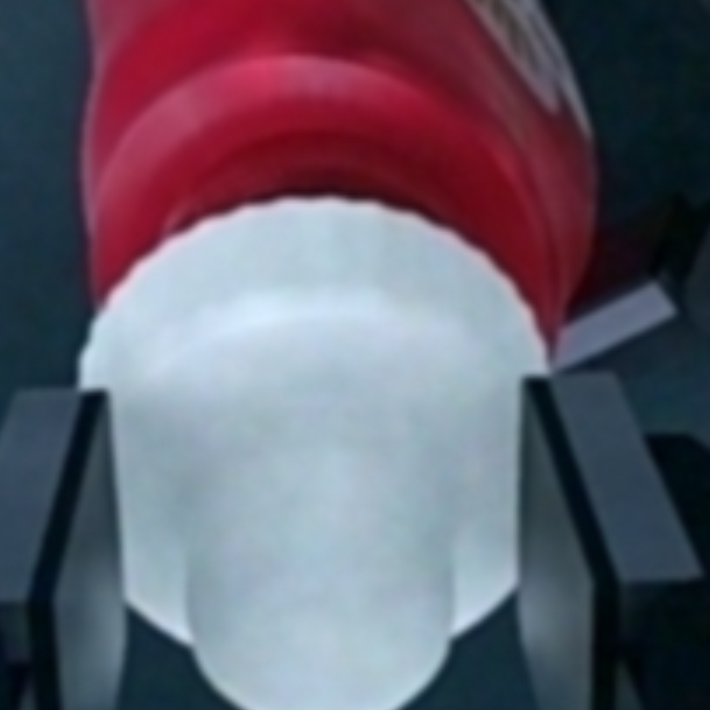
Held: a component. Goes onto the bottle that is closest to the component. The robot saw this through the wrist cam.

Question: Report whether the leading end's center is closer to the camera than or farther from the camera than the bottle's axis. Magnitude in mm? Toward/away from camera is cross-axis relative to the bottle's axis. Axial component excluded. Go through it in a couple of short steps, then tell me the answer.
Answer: Leading end at (315, 397), bottle at (312, 334)
Gap along the axis ≈ 8.3 mm
Pushed straight on, it lands at (319, 362)
Its miss has a component of 26.6 px farther from the camera
Scale that way ≈ 10.86 px/mm
Offset = 26.6 / 10.86 = 2.4 mm
So: 2.4 mm farther

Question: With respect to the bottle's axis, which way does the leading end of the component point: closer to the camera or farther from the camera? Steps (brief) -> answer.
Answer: If it were straight, the component would be seen about 22° from end-on
It's seen about 36° from end-on
Its rear end leans 36 - 22 = 14° farther from the camera, so its leading end points closer to the camera
So: closer

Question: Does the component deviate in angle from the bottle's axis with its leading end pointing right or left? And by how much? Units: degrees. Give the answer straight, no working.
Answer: 5° left
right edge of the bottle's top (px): (487, 357)
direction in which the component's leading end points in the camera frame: [-0.03, -0.55, 0.83]
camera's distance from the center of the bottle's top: 18.1 cm
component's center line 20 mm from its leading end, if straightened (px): (302, 499)
